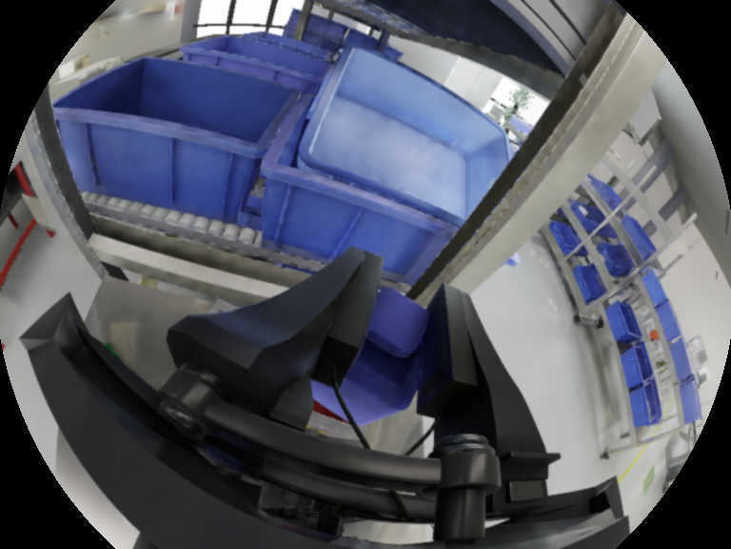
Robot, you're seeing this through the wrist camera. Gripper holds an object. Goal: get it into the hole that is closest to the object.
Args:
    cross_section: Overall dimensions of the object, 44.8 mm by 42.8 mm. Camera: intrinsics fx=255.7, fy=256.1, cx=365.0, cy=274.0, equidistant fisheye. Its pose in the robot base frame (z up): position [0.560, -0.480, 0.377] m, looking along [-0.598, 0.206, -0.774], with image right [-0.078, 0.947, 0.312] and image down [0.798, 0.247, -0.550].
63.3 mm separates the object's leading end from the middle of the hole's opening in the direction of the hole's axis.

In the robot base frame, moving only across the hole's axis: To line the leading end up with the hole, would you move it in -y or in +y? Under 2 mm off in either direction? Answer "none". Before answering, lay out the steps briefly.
Move right ≈ 10.8 mm, along [-0.08, 1.00, 0.00]
Move down in the image ≈ -1.4 mm, along [1.00, 0.08, 0.00]
y: 10.8 × 1.0 + -1.4 × 0.08 = 10.7 mm
Answer: +y
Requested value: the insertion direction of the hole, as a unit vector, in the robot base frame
[0.00, 0.00, -1.00]
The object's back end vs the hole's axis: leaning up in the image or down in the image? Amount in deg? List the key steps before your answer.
Leading end at (347, 382)
50 mm back along its center line: (369, 355)
If it were straight, that would be at (374, 362)
The difference has a component of 7.0 px up in the image
At about 2.07 px/mm, that's 7.0 / 2.07 = 3.4 mm
Its back end leans asin(3.4 / 50) = 4° that way, so its leading end points down in the image
Answer: up, 4 degrees
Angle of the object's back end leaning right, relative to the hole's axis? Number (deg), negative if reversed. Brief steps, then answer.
Leading end at (347, 382)
50 mm back along its center line: (369, 355)
If it were straight, that would be at (374, 362)
The difference has a component of 5.1 px left
At about 2.08 px/mm, that's 5.1 / 2.08 = 2.5 mm
Its back end leans asin(2.5 / 50) = 3° that way, so its leading end points right
Answer: -3
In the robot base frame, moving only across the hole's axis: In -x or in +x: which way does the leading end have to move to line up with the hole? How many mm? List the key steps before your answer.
Move right ≈ 10.8 mm, along [-0.08, 1.00, 0.00]
Move down in the image ≈ -1.4 mm, along [1.00, 0.08, 0.00]
x: 10.8 × -0.08 + -1.4 × 1.0 = -2.3 mm
Answer: -x, 2.3 mm
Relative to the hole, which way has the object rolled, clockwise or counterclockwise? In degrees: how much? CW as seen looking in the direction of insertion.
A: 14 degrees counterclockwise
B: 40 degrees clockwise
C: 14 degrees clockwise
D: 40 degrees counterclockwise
C
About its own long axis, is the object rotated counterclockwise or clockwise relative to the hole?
clockwise
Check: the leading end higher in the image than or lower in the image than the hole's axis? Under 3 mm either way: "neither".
neither
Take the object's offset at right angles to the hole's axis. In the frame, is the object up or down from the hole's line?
It's down from the line in the frame.
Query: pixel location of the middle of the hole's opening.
(341, 394)
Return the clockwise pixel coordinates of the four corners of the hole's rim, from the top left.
(324, 361), (373, 381), (358, 427), (305, 407)
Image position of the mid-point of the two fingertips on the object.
(403, 289)
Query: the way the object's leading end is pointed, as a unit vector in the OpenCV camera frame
[-0.26, 0.61, 0.75]
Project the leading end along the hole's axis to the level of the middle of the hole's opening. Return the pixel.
(328, 395)
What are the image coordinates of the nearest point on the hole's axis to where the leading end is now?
(363, 381)
